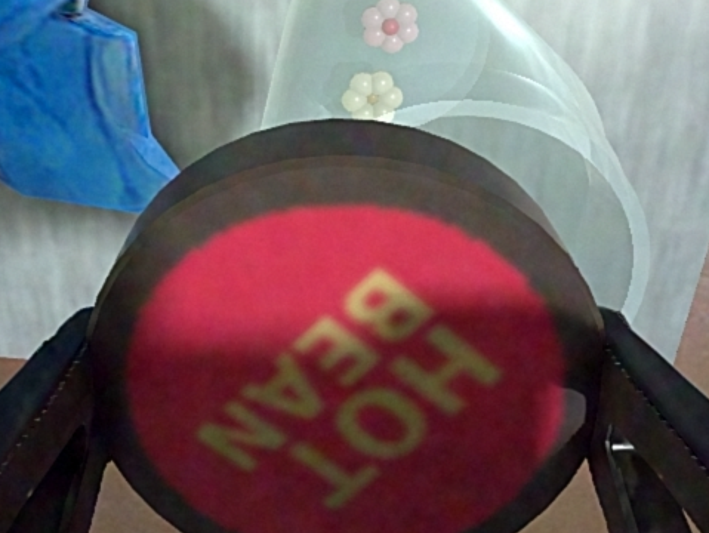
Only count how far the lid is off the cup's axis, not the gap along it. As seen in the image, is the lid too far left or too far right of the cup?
Too far left
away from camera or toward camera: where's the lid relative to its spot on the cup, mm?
away from camera, 3.6 mm
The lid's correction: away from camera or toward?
Toward the camera.
